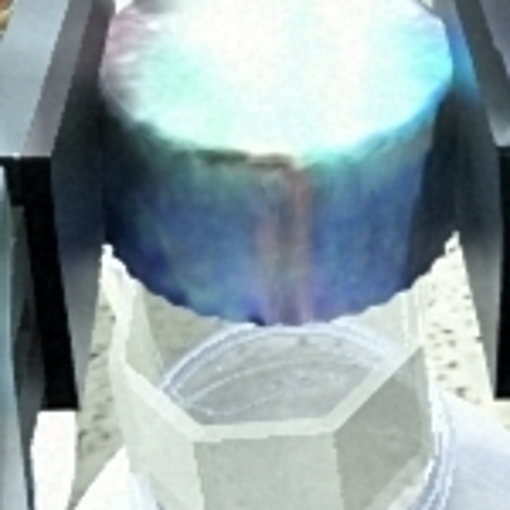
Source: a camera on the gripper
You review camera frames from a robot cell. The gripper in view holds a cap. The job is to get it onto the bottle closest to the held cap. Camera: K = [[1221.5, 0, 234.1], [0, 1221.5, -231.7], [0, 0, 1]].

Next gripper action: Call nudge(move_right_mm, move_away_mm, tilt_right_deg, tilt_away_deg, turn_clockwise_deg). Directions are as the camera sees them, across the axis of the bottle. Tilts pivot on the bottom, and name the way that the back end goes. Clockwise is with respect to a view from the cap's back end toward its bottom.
nudge(-2.6, -9.8, -6, -1, 0)

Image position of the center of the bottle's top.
(265, 304)

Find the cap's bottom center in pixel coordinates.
(276, 193)

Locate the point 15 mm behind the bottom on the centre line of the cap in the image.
(273, 53)

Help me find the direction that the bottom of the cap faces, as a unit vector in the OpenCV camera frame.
[0.03, 0.95, 0.32]

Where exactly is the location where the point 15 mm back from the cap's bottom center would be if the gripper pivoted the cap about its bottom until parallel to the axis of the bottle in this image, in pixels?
(255, 57)

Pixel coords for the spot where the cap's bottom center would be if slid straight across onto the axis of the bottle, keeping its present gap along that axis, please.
(260, 274)

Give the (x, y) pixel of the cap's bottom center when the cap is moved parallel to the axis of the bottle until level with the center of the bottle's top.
(281, 221)
